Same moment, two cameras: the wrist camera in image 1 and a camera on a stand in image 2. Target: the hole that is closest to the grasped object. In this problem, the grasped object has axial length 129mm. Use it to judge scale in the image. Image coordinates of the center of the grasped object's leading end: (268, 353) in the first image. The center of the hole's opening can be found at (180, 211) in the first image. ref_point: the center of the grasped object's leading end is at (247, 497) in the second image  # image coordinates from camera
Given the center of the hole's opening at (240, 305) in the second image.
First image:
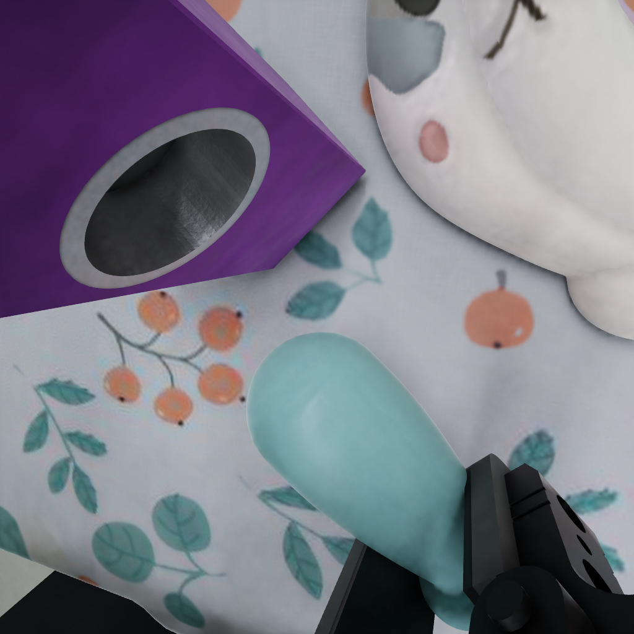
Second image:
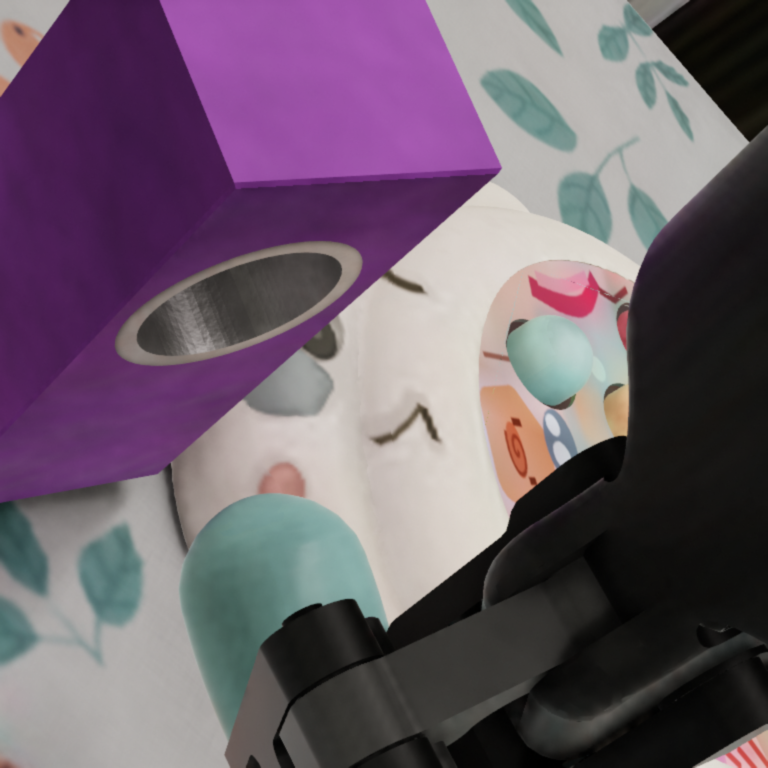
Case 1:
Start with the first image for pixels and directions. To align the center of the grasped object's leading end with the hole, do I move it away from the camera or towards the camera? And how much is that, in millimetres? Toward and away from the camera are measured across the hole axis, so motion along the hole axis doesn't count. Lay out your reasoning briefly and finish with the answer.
The first image: leading end at (268, 353), hole at (180, 211)
The second image: leading end at (247, 497), hole at (240, 305)
Let g be the gap along the axis, d the offset away from the first image's camera, and s the offset to the right in the first image
s ≈ -5.1 mm
In the first image it looks 33.6 mm out along the axis: 0.88 g + 0.48 d + 0.02 s = 33.6
In the second image it looks -11.1 mm across the axis (right is positive): -0.94 d + 0.35 s = -11.1
Solving: g = 32.9 mm, d = 9.9 mm
So: Towards, 9.9 mm
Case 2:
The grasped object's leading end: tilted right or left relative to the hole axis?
Left
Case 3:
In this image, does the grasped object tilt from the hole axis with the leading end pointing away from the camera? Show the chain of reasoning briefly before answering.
Leading end at (268, 353)
50 mm back along its center line: (422, 506)
If it were straight, that would be at (418, 530)
The difference has a component of 12.5 px away from the camera
At about 2.47 px/mm, that's 12.5 / 2.47 = 5.1 mm
Its tail end leans asin(5.1 / 50) = 6° that way, so its leading end points towards the camera
So: No
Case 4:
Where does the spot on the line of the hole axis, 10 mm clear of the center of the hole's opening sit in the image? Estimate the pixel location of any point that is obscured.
(211, 248)
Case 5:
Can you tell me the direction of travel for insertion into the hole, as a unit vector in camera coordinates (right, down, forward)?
[-0.65, -0.76, 0.06]
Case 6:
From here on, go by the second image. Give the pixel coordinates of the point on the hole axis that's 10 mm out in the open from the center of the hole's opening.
(261, 356)
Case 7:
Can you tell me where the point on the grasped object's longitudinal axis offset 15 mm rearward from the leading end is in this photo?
(274, 582)
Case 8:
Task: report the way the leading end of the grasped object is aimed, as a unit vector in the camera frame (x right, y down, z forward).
[-0.31, -0.94, 0.16]
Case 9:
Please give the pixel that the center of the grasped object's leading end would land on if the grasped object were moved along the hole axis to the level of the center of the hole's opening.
(180, 327)
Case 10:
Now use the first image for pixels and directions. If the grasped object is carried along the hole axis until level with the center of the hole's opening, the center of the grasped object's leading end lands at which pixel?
(176, 243)
